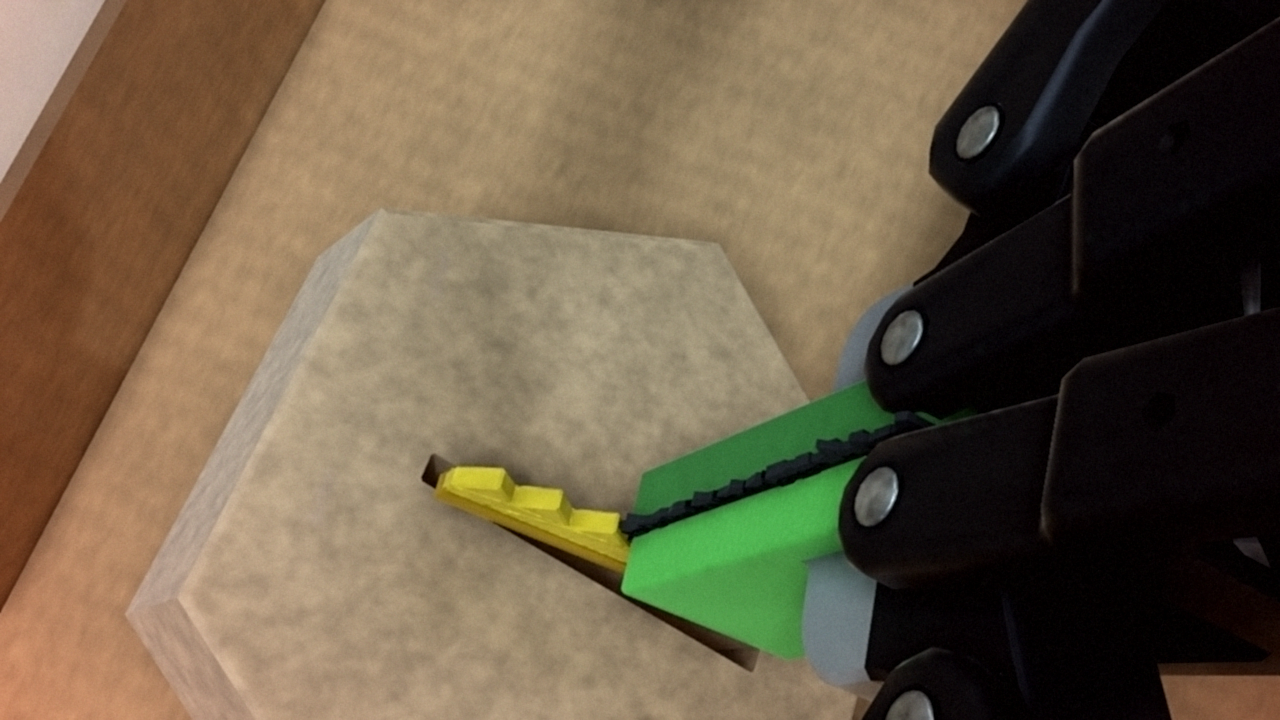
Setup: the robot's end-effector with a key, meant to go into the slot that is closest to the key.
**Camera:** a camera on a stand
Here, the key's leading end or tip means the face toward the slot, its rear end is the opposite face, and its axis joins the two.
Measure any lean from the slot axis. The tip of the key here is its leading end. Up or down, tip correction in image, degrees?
Up 4°
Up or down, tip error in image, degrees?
Down 4°
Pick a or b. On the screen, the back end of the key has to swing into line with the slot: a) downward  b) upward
a
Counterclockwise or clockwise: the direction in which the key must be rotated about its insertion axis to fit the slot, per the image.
clockwise
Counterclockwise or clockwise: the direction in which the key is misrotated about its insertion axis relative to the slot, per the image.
counterclockwise
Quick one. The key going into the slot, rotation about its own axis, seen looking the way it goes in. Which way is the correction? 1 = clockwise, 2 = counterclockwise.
1
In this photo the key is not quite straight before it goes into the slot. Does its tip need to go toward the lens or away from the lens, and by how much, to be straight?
Toward the lens, 3°
